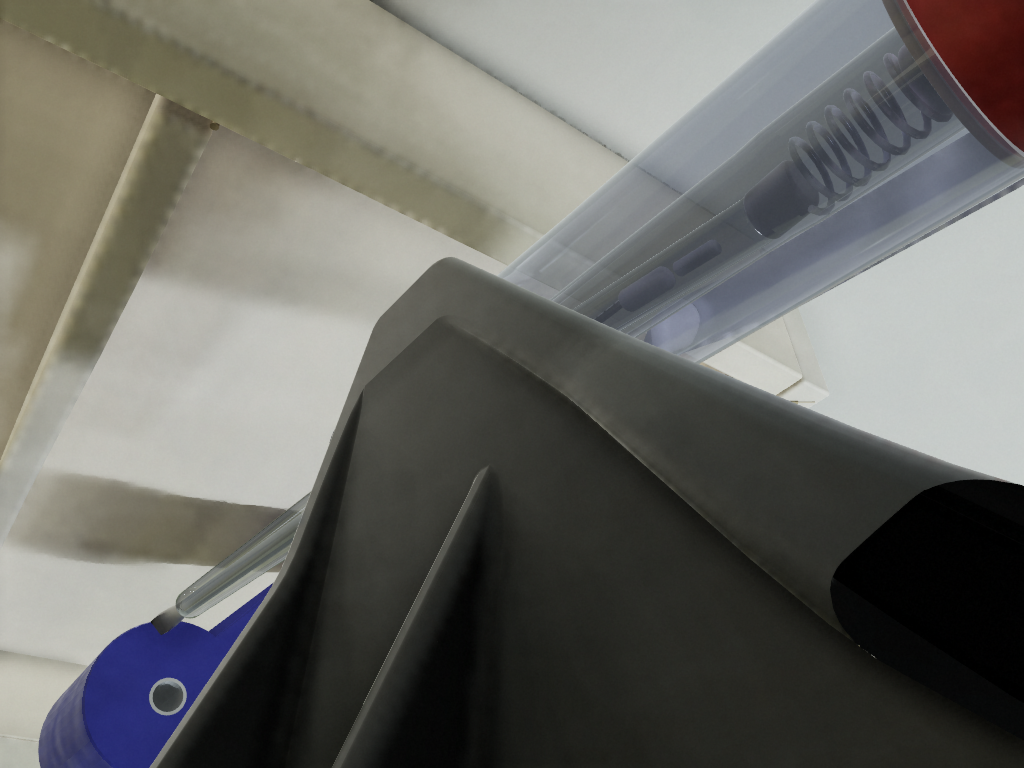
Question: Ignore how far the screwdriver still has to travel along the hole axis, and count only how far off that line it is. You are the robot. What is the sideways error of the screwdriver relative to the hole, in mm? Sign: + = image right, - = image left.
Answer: -9 mm
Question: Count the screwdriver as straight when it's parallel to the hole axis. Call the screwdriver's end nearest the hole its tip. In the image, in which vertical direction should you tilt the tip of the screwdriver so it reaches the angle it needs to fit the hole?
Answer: Down
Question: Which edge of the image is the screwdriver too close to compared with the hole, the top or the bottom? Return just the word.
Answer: top
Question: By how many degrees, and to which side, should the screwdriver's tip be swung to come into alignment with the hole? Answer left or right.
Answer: 2 degrees, right
